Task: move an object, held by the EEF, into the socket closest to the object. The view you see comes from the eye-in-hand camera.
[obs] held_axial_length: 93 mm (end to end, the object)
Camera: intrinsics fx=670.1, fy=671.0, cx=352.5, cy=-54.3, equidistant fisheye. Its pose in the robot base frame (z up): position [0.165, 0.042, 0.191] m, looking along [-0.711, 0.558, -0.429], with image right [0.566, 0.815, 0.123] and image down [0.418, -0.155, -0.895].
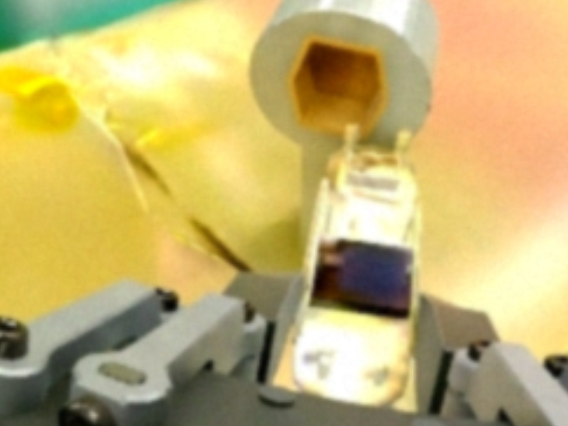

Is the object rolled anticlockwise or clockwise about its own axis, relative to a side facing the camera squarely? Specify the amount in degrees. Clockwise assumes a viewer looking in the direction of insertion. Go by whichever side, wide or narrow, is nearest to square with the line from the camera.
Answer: Clockwise, 4°
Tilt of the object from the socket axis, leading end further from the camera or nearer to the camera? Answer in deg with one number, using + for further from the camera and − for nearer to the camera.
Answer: 0
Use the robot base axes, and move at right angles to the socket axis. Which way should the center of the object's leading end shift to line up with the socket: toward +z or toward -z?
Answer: +z
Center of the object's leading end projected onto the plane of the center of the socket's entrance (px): (376, 137)
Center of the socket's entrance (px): (337, 90)
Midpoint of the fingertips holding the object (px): (359, 292)
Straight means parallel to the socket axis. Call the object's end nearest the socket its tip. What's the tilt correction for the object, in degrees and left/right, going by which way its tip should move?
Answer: 6° right
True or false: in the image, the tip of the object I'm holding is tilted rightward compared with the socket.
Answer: False
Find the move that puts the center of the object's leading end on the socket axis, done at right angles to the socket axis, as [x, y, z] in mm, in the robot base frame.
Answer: [-10.9, -10.7, 16.0]
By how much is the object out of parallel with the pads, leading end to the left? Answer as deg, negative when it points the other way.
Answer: 3
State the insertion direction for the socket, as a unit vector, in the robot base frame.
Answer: [-0.70, 0.72, 0.00]
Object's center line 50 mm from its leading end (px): (361, 269)
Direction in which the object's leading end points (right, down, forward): [0.09, -0.44, 0.89]
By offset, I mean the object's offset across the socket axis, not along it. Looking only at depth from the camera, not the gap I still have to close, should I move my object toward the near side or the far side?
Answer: Toward the near side.
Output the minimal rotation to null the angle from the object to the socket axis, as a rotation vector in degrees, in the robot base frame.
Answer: [-1, -1, -6]
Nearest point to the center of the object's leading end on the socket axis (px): (334, 100)
